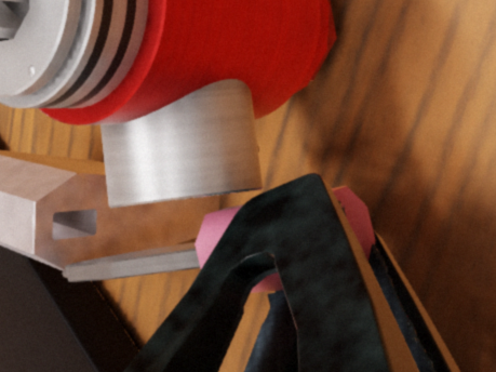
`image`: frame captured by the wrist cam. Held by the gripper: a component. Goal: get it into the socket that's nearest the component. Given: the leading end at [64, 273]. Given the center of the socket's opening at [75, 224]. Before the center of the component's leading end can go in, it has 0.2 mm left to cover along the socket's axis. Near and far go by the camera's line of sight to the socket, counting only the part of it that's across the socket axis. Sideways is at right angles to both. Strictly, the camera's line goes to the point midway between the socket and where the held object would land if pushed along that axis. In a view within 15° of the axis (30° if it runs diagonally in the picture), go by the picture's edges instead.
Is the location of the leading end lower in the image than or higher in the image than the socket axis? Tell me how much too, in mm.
lower, 8.6 mm
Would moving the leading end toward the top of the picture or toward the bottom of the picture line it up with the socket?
up
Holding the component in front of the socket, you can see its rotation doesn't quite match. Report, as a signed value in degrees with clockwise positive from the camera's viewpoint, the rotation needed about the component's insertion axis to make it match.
+7.5 degrees
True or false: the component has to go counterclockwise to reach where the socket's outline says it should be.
False.
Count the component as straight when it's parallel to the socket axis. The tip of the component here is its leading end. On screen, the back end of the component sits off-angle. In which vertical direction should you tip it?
Down
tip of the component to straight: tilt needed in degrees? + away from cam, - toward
+2.0°
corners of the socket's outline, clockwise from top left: [53, 212], [97, 208], [96, 235], [52, 240]
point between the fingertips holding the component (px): [304, 214]
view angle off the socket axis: 31.7°
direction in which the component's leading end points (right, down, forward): [-0.75, 0.22, 0.63]
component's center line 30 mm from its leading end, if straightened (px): [163, 314]
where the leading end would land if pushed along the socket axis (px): [63, 273]
